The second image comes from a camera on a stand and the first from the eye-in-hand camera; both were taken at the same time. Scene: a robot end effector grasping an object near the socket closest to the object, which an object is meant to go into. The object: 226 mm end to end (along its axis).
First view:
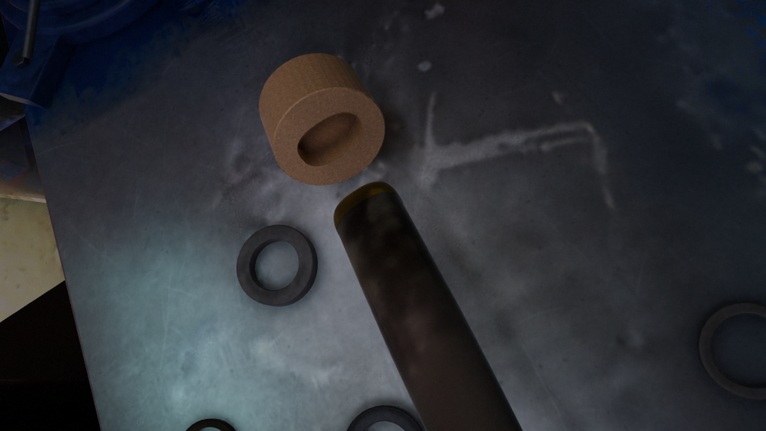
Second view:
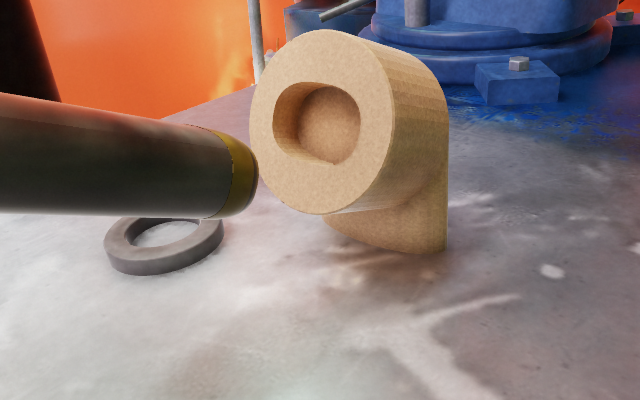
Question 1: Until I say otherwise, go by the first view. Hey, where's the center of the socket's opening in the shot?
(331, 139)

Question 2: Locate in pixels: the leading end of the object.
(363, 203)

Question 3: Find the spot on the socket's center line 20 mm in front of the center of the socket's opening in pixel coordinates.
(343, 165)

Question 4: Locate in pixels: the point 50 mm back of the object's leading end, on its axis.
(401, 279)

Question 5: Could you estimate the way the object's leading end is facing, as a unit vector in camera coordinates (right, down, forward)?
[-0.31, -0.58, 0.76]

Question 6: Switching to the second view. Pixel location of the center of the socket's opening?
(313, 123)

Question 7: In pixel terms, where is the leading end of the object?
(221, 174)

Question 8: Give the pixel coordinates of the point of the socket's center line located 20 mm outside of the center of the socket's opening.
(265, 118)

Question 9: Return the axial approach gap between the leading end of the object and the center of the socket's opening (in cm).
3.10 cm

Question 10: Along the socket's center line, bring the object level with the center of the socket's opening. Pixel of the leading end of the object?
(300, 172)

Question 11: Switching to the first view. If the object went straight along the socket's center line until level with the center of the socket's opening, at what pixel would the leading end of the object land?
(342, 162)

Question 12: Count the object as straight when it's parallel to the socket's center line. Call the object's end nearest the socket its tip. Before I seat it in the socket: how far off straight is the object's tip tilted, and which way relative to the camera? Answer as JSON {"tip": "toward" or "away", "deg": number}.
{"tip": "away", "deg": 5}

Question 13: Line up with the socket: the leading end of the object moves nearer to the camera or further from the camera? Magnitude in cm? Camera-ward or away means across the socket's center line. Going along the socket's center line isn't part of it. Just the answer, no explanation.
Nearer, 1.50 cm

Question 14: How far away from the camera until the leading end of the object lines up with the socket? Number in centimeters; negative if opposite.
-1.50

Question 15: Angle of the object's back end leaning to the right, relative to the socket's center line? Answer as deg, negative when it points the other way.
0

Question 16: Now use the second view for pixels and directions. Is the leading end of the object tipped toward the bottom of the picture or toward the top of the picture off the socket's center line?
Down

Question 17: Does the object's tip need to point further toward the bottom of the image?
No

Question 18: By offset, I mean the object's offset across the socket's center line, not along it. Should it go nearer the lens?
Yes

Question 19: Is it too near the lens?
No

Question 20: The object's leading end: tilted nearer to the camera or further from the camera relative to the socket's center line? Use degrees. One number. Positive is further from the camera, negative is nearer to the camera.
2

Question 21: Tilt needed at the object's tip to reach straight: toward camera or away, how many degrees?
Toward, 2°
